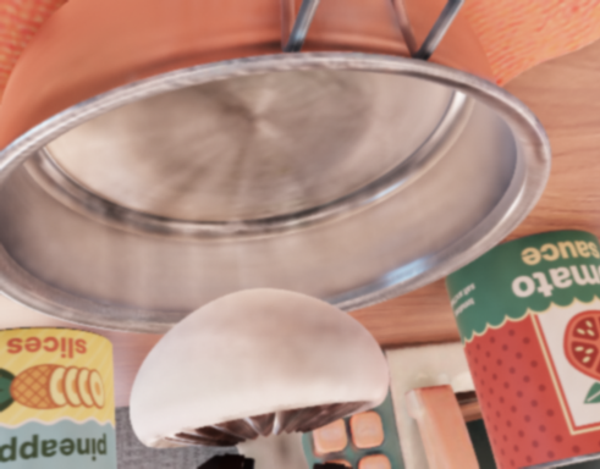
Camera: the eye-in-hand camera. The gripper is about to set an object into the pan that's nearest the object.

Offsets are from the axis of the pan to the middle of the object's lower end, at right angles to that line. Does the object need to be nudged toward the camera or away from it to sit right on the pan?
Toward it
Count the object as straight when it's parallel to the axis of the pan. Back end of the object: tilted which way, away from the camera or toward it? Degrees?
Away from the camera, 3°
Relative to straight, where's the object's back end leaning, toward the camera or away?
It's leaning away from the camera.
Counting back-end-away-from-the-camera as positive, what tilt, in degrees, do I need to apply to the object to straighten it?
-3 degrees
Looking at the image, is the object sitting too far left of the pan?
Yes
